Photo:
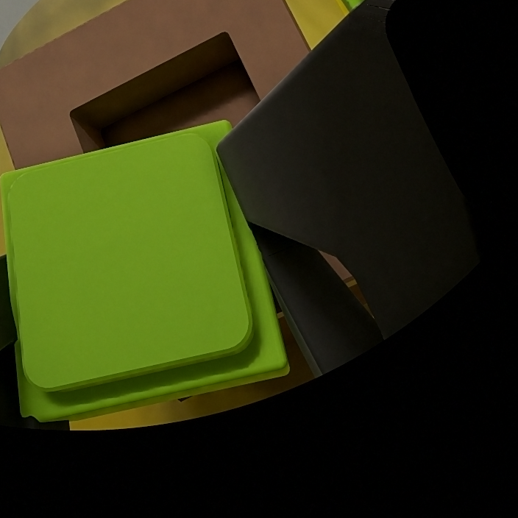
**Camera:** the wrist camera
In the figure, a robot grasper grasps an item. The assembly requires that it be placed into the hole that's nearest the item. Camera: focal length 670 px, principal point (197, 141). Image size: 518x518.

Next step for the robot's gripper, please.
Tilt the item's tail end 10.2° toward the bottom of the picture and 3.3° to the far side, pivoting on its leading end. Turn it 10.3° counterclockwise, as seen from its tail end. Move the item 21 mm toward the top of the picture and 9 mm to the far side. Then slide it straight in.

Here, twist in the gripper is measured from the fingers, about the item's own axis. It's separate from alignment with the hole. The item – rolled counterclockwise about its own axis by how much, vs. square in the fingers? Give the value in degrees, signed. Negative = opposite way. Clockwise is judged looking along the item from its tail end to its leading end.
-9.5
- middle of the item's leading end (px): (160, 286)
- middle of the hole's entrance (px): (179, 151)
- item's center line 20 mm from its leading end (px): (129, 260)
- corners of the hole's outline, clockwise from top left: (68, 111), (226, 29), (306, 195), (130, 278)
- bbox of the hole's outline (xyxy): [68, 29, 306, 278]
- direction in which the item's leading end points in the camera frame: [0.14, 0.36, 0.92]
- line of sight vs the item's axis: 14.4°
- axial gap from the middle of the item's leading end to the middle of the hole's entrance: 11 mm
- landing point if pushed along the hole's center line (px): (180, 287)
